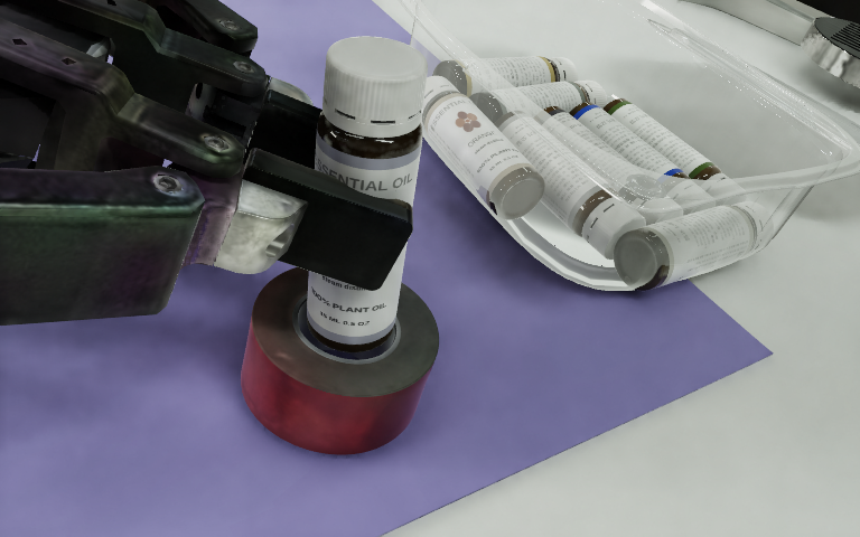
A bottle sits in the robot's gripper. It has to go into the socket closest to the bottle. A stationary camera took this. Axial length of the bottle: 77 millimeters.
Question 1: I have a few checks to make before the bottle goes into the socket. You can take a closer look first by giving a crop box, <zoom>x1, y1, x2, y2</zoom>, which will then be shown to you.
<zoom>140, 20, 630, 510</zoom>
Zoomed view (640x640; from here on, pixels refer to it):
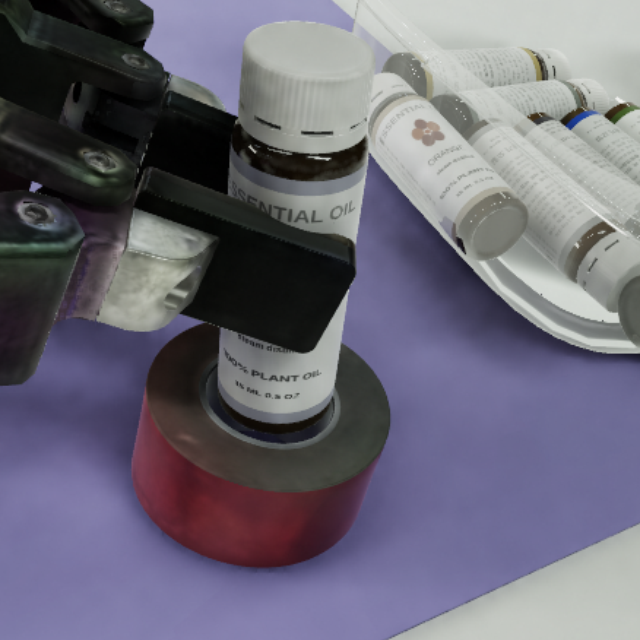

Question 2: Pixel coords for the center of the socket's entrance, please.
(270, 396)

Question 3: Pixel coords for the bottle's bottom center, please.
(274, 397)

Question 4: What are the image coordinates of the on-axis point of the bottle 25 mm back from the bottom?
(284, 301)

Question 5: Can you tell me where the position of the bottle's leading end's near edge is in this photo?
(264, 436)

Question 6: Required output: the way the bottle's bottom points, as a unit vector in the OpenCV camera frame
[-0.14, 0.77, 0.62]

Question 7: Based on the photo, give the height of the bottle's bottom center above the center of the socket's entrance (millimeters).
2 mm

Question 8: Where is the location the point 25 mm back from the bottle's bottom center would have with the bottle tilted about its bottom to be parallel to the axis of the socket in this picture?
(299, 304)

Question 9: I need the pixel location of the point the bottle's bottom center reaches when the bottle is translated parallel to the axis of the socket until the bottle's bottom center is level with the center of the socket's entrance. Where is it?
(272, 404)

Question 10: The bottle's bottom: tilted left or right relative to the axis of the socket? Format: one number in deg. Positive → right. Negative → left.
+7

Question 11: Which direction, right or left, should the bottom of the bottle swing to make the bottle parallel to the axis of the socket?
left

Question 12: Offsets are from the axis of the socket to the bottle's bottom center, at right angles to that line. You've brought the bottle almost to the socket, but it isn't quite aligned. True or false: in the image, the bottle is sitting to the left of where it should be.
False

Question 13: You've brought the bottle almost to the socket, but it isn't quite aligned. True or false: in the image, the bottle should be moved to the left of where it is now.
True

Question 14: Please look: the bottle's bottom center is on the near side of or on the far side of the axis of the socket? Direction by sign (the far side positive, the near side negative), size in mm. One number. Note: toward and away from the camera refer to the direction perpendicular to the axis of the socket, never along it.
-2

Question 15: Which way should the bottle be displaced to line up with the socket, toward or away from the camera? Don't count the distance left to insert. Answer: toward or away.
away
